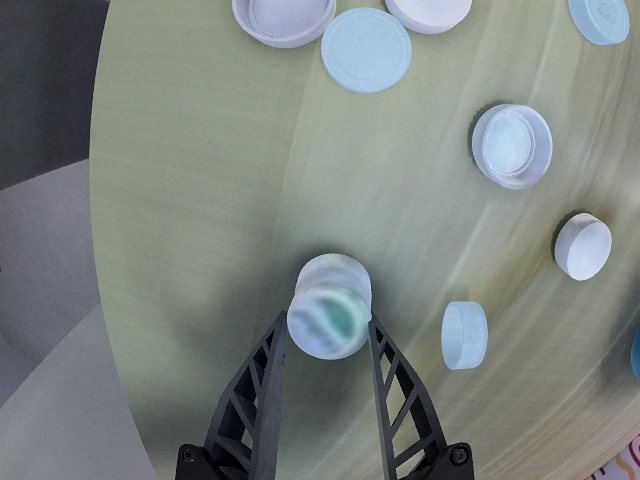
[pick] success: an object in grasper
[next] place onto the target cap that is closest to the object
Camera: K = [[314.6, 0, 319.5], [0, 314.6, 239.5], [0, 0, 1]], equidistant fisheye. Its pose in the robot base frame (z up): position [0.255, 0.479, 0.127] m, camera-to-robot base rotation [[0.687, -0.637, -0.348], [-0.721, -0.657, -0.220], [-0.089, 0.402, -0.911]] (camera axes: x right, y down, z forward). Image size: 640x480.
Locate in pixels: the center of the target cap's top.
(332, 301)
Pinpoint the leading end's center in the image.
(331, 309)
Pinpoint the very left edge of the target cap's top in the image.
(294, 297)
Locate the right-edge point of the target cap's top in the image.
(371, 304)
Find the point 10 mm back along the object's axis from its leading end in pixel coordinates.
(329, 319)
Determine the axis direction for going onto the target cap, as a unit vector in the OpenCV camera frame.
[0.09, -0.40, 0.91]
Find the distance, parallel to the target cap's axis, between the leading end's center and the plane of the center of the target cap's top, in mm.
7 mm
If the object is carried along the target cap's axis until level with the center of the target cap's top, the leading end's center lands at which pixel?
(332, 300)
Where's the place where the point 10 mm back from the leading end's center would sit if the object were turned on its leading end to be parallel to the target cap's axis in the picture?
(330, 324)
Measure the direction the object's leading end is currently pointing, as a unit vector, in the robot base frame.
[-0.14, -0.16, -0.98]
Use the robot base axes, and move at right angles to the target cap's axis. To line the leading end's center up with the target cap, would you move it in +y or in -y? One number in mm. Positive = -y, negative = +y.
0
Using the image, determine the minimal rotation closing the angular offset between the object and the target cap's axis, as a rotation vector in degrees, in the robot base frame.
[9, -8, 0]
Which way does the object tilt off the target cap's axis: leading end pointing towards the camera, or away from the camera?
away
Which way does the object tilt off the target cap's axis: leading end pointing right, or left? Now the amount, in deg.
1.7 degrees right
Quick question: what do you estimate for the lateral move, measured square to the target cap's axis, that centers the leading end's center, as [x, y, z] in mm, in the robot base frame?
[-0.2, -0.3, 0.0]
